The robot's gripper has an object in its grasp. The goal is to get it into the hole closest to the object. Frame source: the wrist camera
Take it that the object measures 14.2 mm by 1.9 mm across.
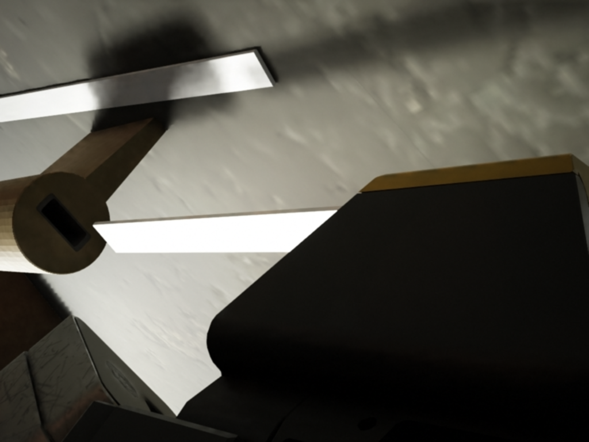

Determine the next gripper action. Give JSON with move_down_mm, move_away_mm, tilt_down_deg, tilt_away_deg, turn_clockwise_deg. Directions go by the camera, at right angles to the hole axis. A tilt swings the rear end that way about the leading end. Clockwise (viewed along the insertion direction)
{"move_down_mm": -6.0, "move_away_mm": -5.9, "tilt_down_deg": 0, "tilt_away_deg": -1, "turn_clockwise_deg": -1}

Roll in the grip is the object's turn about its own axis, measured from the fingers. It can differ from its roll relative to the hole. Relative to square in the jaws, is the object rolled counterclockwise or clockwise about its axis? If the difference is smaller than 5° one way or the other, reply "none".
none
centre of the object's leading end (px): [106, 237]
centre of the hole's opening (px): [64, 222]
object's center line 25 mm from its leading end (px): [143, 236]
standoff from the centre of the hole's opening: 21.0 mm
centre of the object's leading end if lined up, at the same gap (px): [90, 221]
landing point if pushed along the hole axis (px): [79, 237]
